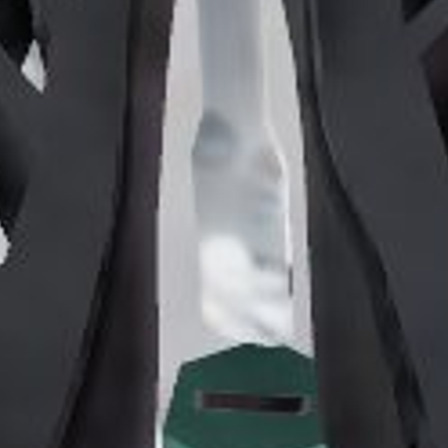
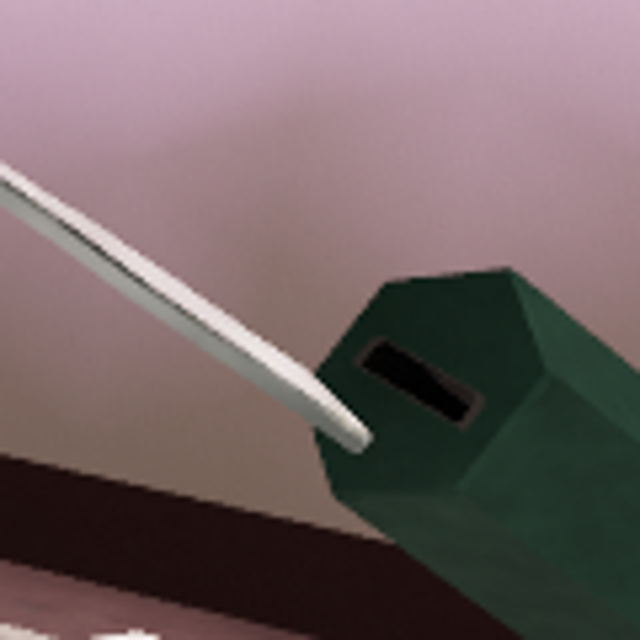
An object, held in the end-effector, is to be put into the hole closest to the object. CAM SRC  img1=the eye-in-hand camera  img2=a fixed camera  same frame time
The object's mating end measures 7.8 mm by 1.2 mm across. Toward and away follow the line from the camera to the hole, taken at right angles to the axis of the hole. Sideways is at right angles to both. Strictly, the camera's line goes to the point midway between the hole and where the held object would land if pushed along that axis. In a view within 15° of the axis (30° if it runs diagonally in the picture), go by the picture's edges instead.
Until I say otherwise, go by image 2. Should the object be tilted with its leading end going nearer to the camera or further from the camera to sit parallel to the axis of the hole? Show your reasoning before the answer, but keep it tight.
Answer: Leading end at [345, 421]
20 mm back along its center line: [95, 248]
If it were straight, that would be at [112, 245]
The difference has a component of 12.3 px further from the camera
At about 12.09 px/mm, that's 12.3 / 12.09 = 1.0 mm
Its back end leans asin(1.0 / 20) = 3° that way, so its leading end points nearer to the camera
Final answer: further
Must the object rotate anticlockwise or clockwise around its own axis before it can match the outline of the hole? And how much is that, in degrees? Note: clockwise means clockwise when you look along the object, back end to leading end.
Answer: 10° anticlockwise
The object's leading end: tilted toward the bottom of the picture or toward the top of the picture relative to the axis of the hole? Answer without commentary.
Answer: up
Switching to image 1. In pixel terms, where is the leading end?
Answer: [247, 339]
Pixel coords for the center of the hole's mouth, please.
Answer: [251, 402]
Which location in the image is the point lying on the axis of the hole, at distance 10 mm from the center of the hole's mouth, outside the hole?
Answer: [239, 317]
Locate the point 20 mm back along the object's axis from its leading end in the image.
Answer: [237, 152]
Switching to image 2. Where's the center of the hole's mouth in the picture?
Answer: [418, 380]
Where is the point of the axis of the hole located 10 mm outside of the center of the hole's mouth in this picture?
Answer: [308, 294]
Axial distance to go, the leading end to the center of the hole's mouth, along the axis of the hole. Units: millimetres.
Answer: 3.1 mm
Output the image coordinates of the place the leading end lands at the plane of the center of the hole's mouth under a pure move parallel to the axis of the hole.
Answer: [379, 447]
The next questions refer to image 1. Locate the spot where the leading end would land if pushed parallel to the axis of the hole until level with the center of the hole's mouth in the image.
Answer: [251, 364]
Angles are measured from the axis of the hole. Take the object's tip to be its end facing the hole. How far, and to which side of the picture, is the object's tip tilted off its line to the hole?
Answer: 3° to the left
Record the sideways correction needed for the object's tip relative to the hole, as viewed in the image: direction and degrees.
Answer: Right, 3°
